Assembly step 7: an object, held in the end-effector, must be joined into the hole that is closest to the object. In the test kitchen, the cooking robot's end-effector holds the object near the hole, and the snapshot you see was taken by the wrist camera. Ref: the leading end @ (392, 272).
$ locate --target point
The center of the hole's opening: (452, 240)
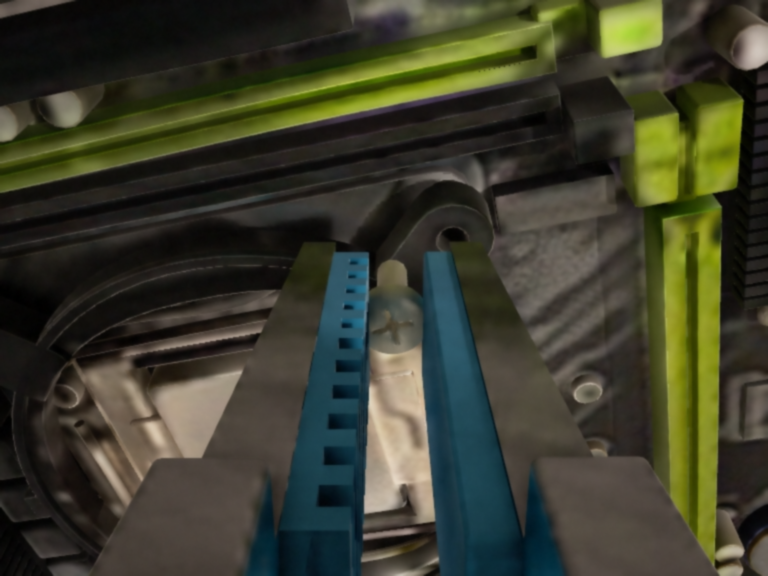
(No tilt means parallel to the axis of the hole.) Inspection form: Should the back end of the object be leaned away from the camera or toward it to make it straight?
The back end should be leaned 8° away from the camera.
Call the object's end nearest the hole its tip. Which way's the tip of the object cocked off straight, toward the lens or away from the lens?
Away
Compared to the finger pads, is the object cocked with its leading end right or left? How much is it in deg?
0°
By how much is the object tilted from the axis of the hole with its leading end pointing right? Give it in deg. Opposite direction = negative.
-1
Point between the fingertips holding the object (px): (392, 312)
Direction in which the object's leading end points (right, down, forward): [0.01, -0.44, 0.90]
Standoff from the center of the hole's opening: 0.8 cm
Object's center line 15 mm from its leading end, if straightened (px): (392, 342)
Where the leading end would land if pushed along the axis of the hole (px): (391, 241)
